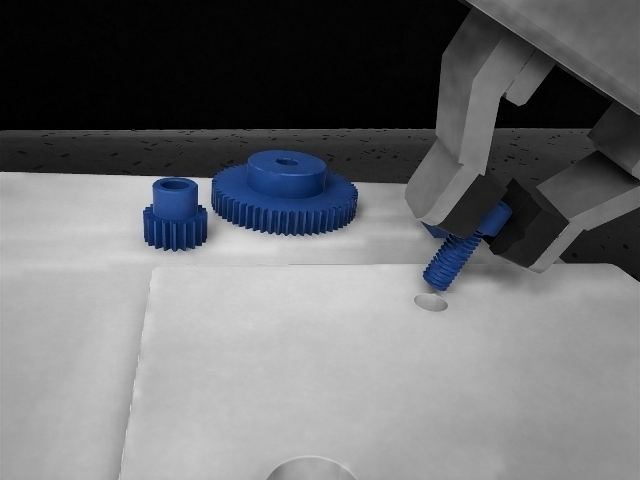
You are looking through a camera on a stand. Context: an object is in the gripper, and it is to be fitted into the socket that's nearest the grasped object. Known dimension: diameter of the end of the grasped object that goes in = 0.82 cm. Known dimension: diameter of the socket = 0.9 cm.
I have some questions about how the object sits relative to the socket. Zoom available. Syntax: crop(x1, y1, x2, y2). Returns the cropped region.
crop(390, 200, 510, 320)
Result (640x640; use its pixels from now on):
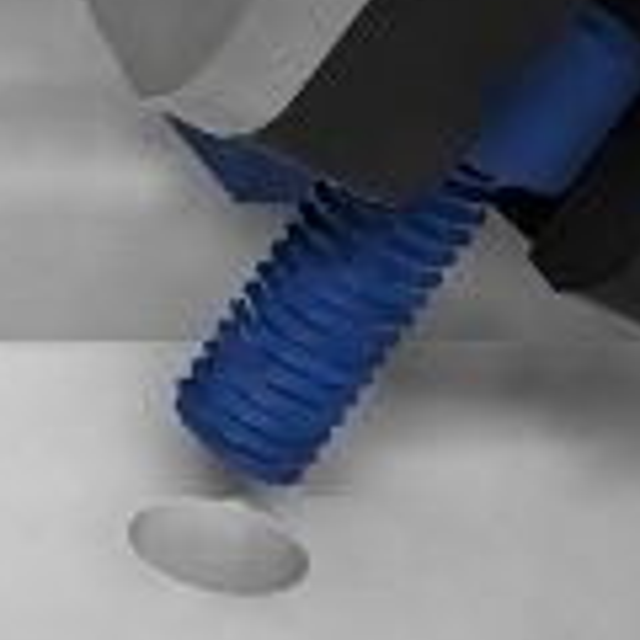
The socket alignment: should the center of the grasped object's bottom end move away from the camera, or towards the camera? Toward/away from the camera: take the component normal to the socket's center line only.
towards
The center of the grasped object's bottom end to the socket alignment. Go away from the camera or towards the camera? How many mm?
towards, 7.0 mm
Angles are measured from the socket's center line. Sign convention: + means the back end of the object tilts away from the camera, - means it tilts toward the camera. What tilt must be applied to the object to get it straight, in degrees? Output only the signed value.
-7
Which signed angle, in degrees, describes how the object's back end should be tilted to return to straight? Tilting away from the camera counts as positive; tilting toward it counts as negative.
-7°
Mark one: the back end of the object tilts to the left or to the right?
right
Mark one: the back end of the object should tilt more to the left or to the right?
left
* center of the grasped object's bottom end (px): [235, 436]
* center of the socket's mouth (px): [218, 543]
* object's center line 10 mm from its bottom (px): [339, 286]
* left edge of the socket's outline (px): [131, 523]
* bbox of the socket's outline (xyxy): [131, 498, 306, 592]
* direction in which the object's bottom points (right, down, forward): [-0.47, 0.81, 0.37]
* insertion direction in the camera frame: [-0.10, 0.90, 0.42]
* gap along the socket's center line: 2.6 mm
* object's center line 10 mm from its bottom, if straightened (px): [271, 268]
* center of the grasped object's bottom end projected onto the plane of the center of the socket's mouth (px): [226, 479]
